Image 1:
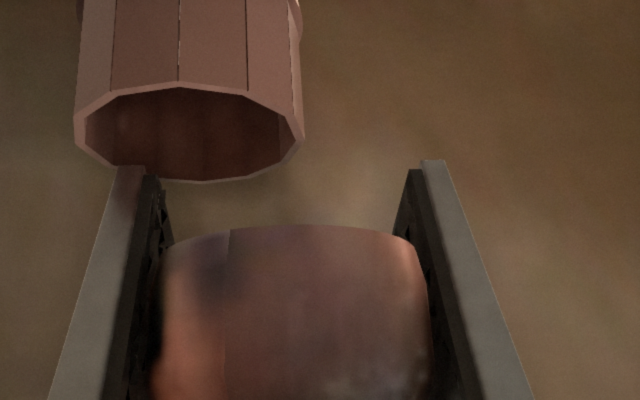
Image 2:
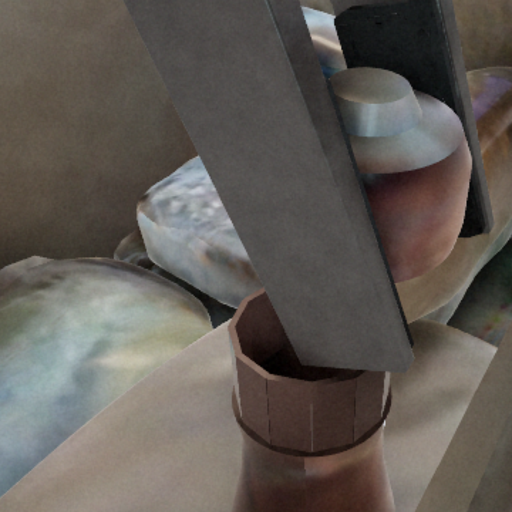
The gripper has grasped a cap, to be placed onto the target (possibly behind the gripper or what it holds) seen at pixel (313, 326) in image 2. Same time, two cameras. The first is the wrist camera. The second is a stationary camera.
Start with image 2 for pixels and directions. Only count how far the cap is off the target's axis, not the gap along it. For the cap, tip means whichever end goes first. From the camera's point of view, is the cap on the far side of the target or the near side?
The far side
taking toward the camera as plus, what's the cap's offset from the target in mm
-11 mm
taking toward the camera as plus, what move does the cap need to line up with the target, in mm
+11 mm
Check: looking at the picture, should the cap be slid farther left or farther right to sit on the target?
Farther left
